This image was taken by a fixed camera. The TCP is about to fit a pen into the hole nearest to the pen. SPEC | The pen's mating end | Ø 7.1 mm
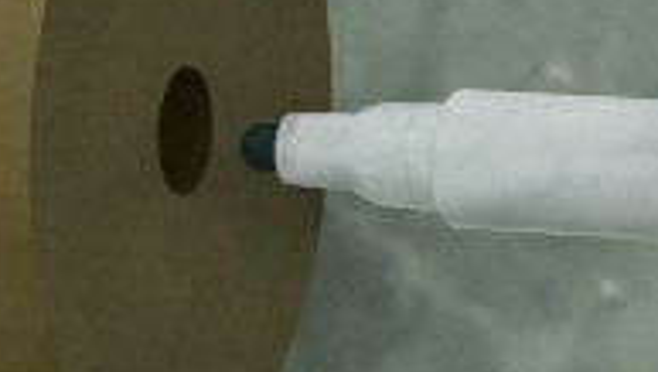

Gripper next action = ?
Move the pen 0.8 mm toward the top of the picture and 3.7 mm to the far side. Then push it straight in.
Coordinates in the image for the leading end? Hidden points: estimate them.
[240, 145]
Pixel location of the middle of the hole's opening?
[185, 131]
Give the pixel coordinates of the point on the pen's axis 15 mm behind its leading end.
[446, 157]
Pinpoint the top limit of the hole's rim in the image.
[188, 66]
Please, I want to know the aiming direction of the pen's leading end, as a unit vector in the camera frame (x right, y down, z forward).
[-0.92, -0.07, 0.39]
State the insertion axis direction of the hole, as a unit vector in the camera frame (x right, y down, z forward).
[-0.91, -0.07, 0.41]
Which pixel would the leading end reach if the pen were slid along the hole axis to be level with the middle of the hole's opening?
[161, 141]
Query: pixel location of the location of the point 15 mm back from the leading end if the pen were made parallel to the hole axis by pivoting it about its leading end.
[444, 157]
